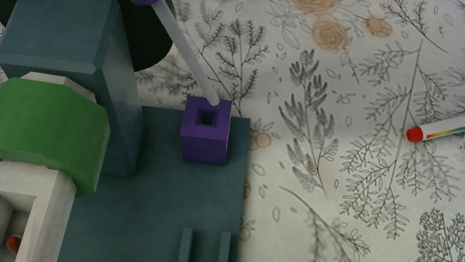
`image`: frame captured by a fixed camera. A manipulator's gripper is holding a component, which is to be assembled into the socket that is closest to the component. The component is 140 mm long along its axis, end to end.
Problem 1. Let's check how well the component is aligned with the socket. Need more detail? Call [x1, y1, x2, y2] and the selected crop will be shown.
[170, 50, 270, 150]
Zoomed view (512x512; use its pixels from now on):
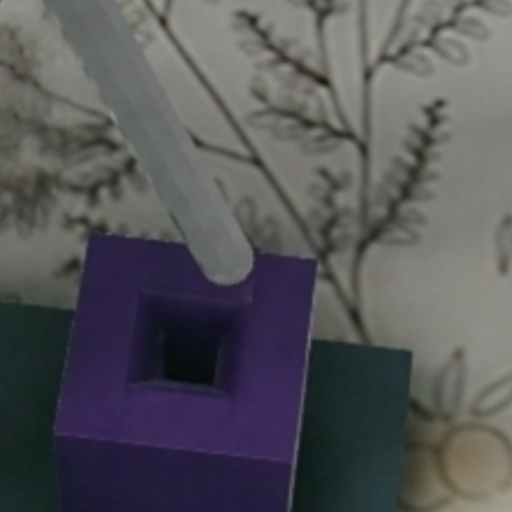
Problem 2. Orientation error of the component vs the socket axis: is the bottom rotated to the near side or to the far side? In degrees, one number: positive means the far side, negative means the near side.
2
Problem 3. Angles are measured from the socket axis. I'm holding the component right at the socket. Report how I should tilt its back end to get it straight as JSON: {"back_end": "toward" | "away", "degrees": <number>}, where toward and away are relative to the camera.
{"back_end": "away", "degrees": 2}
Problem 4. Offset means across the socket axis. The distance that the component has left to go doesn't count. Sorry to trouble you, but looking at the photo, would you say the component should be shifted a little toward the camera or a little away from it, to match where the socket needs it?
away
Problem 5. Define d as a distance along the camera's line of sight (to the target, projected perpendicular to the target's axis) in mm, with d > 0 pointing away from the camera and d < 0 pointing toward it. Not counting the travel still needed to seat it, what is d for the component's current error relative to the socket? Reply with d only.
-6.0
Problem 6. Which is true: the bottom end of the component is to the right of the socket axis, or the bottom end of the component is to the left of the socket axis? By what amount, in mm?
4.4 mm right
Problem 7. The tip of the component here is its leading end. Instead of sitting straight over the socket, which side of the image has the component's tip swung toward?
Right
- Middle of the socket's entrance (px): [188, 343]
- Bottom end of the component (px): [233, 270]
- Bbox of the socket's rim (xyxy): [130, 294, 245, 394]
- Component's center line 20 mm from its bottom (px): [173, 166]
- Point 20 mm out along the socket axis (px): [190, 246]
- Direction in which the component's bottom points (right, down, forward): [0.25, 0.43, 0.87]
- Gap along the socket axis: 25.4 mm
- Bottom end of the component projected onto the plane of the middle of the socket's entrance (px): [227, 393]
